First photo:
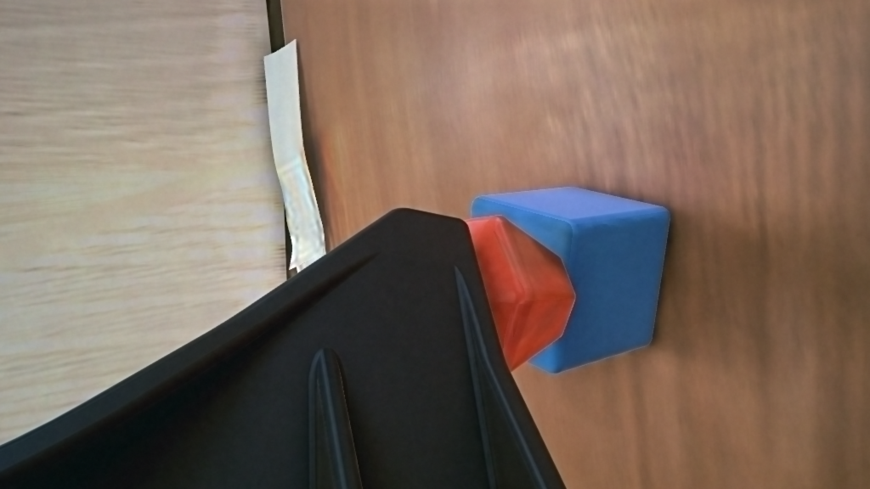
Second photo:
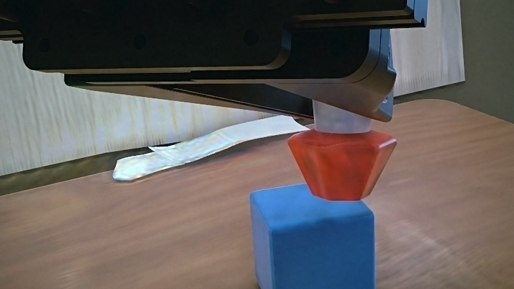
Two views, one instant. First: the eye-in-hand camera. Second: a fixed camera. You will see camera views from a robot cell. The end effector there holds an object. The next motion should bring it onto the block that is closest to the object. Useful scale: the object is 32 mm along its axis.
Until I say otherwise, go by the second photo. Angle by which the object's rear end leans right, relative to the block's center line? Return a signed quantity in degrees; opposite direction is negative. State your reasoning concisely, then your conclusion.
Leading end at (340,195)
20 mm back along its center line: (342,121)
If it were straight, that would be at (338,125)
The difference has a component of 4.2 px right
At about 3.86 px/mm, that's 4.2 / 3.86 = 1.1 mm
Its rear end leans asin(1.1 / 20) = 3° that way, so its leading end points left
Final answer: 3

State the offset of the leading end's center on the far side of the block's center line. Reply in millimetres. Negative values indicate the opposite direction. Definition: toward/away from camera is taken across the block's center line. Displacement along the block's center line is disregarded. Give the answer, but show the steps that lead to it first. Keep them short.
The second photo: leading end at (340,195), block at (309,200)
The first photo: leading end at (548,296), block at (509,282)
Let g be the gap along the axis, d the offset away from the second photo's camera, and s the offset to the right in the second photo
s ≈ 8.9 mm
In the second photo it looks 0.9 mm out along the axis: 0.91 g + 0.42 d - 0.01 s = 0.9
In the first photo it looks 3.7 mm across the axis (down is positive): -0.65 d - 0.76 s = 3.7
Solving: g = 8.5 mm, d = -16.1 mm
Final answer: -16.1

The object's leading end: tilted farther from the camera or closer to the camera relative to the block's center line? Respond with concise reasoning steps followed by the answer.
If it were straight, the object would be seen about 66° from end-on
It's seen about 77° from end-on
Its rear end leans 77 - 66 = 11° farther from the camera, so its leading end points closer to the camera
Final answer: Closer
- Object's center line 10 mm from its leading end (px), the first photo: (500,296)
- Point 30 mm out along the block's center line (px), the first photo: (385,306)
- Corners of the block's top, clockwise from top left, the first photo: (468,193), (571,223), (554,379), (458,331)
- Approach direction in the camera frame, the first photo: [0.78, -0.11, 0.61]
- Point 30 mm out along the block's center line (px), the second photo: (304,102)
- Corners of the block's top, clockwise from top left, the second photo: (248,190), (342,175), (376,212), (270,229)
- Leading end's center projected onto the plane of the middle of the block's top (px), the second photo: (341,224)
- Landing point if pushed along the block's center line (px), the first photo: (581,289)
